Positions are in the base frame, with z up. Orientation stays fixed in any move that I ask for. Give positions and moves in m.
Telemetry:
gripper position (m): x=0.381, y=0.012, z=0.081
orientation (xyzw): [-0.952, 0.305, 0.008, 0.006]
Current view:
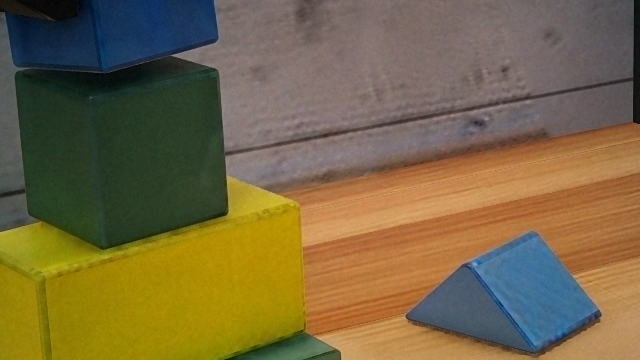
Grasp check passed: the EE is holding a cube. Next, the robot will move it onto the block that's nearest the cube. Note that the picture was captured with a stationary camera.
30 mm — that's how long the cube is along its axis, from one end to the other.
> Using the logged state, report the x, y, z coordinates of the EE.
x=0.381, y=0.012, z=0.081
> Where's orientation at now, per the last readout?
[-0.952, 0.305, 0.008, 0.006]
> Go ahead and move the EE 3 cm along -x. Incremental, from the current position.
x=-0.030, y=0.000, z=0.000
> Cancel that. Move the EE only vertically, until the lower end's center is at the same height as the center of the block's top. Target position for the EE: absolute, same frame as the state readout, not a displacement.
x=0.381, y=0.012, z=0.078
